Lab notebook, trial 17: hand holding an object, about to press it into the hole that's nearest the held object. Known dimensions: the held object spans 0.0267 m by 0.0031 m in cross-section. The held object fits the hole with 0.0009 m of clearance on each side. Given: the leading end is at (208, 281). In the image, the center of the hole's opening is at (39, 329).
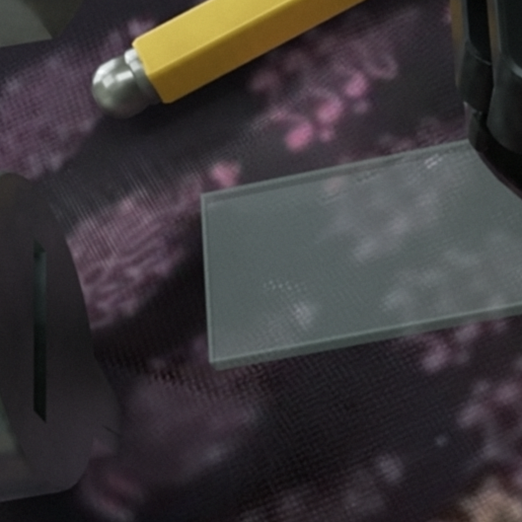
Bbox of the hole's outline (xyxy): [33, 236, 46, 424]

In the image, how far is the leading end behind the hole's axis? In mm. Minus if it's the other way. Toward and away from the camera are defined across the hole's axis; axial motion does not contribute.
-2.9

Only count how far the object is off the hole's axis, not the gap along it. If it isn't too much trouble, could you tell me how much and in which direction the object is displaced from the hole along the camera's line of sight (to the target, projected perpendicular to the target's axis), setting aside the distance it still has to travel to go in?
2.9 mm toward the camera
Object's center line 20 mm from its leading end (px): (344, 254)

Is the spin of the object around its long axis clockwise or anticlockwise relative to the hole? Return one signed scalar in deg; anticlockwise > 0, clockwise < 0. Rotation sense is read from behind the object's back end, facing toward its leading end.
2
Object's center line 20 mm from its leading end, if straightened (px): (344, 255)
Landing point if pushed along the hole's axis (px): (30, 315)

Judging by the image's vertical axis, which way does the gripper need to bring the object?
Down

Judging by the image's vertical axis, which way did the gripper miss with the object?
Up

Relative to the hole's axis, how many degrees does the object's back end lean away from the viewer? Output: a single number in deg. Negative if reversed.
1
